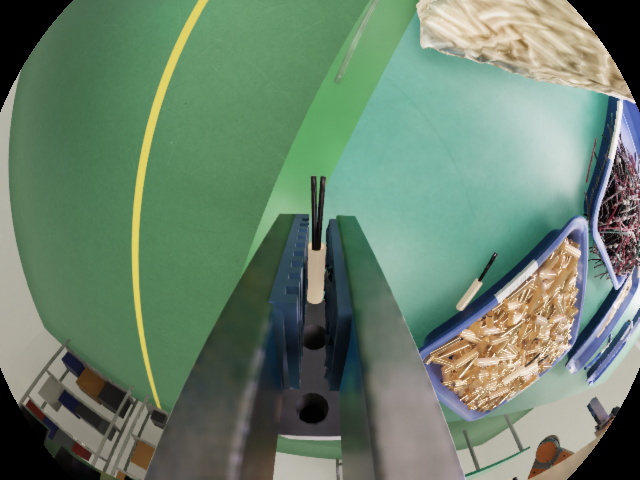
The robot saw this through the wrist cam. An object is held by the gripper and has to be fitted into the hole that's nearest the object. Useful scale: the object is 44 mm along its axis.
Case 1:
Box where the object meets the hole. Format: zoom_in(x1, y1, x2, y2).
zoom_in(240, 220, 410, 390)
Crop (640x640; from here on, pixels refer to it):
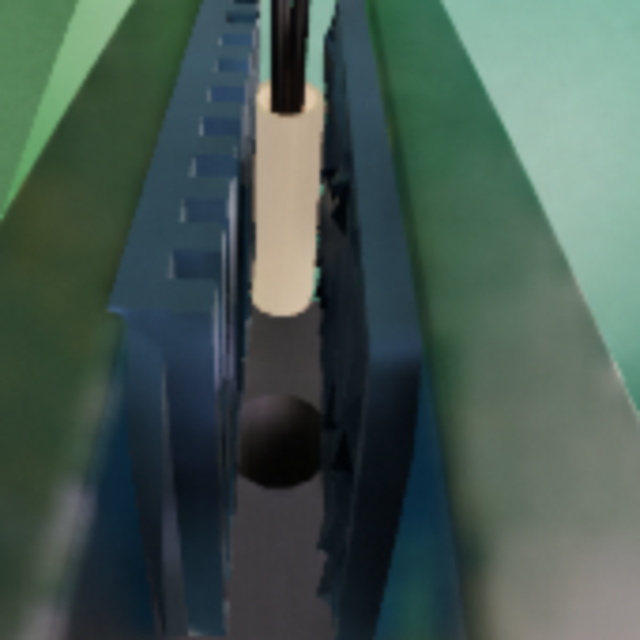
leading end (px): (281, 301)
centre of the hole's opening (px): (278, 440)
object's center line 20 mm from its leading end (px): (286, 129)
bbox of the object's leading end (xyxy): [250, 280, 311, 324]
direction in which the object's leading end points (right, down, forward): [-0.03, 0.84, 0.54]
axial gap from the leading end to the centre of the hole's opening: 20 mm
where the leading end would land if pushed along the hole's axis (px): (279, 405)

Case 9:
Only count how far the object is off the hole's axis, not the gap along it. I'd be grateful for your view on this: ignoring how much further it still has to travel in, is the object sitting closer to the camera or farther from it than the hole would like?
farther

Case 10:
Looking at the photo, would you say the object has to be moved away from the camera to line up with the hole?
No

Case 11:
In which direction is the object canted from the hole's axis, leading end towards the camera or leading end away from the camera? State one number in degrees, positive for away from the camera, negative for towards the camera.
-7

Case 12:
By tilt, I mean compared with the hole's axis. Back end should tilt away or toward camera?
toward
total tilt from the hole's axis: 7°
